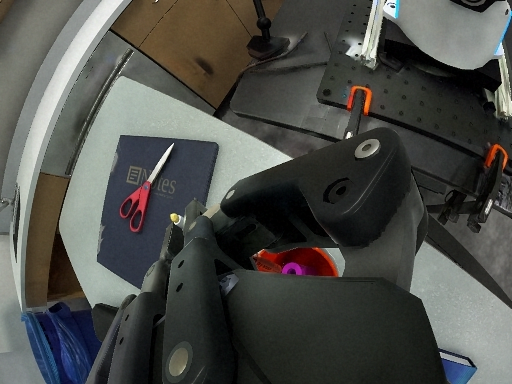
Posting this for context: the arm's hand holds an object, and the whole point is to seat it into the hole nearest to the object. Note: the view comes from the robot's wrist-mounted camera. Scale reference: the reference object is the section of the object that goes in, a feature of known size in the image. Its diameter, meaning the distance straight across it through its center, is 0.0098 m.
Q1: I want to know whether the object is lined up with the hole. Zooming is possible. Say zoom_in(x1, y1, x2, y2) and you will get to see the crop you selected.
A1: zoom_in(220, 230, 320, 330)
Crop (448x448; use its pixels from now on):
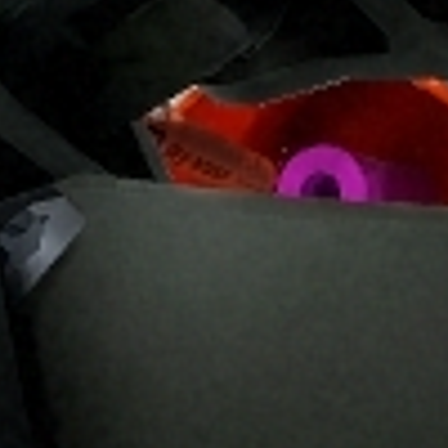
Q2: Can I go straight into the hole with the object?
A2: No. Swing the object's rear end 5° toward the bottom of the picture and 4° further from the camera, pivoting on its leading end. Shift the object 1 mm nearer to the camera. Then slide it straight in.
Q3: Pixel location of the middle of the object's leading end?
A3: [256, 179]
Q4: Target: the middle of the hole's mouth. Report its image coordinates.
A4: [319, 194]
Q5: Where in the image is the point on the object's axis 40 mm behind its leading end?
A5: [162, 136]
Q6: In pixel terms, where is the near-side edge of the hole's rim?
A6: [339, 198]
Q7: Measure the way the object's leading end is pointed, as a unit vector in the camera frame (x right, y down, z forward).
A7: [0.49, 0.47, 0.73]
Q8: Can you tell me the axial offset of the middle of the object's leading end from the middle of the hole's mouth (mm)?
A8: 28 mm
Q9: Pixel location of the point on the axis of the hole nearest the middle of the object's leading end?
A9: [258, 180]
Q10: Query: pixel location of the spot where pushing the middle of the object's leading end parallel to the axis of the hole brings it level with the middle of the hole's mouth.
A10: [317, 193]
